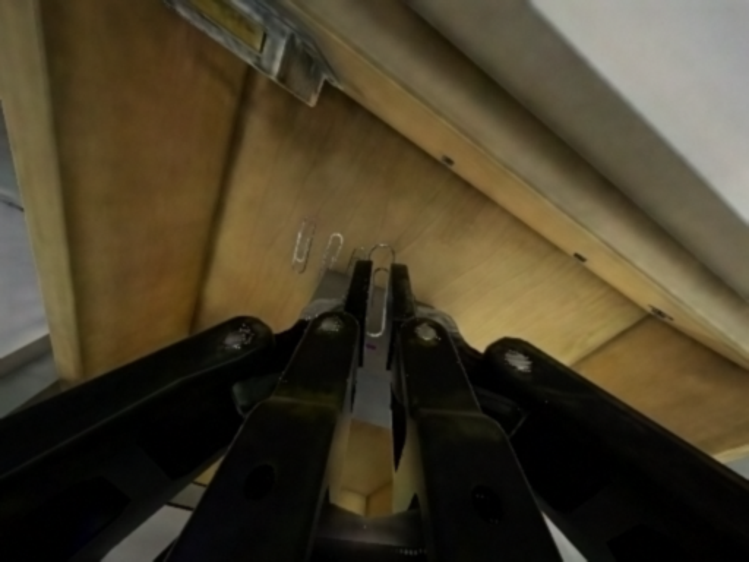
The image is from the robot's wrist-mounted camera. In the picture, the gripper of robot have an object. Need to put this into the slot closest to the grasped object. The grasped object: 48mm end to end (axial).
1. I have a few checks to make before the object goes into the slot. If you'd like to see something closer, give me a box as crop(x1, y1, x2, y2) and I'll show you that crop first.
crop(310, 240, 470, 400)
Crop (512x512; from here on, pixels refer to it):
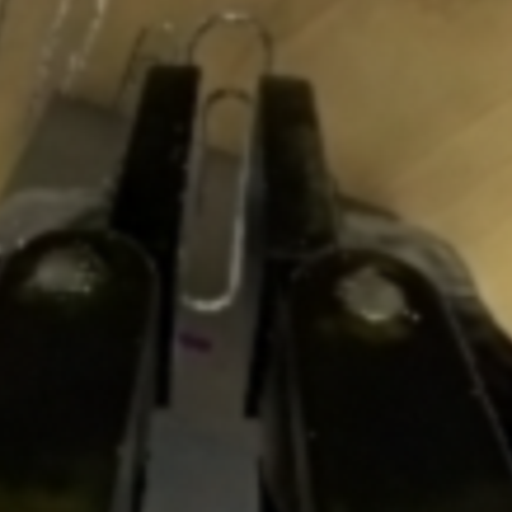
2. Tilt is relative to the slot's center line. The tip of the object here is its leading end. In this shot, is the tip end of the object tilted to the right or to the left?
It's tilted to the right.
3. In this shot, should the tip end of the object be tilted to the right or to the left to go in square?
It should be tilted to the left.
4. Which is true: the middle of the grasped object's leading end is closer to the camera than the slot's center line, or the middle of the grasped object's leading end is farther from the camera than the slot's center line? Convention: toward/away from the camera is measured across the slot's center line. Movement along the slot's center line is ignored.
closer
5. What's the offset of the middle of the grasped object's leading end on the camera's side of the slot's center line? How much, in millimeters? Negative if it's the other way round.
7
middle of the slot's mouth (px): [179, 338]
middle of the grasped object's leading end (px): [202, 308]
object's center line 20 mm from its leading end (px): [213, 201]
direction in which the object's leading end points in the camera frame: [-0.08, 0.88, 0.48]
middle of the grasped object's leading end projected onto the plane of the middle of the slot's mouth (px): [170, 369]
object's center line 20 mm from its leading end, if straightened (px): [254, 211]
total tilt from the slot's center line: 17°
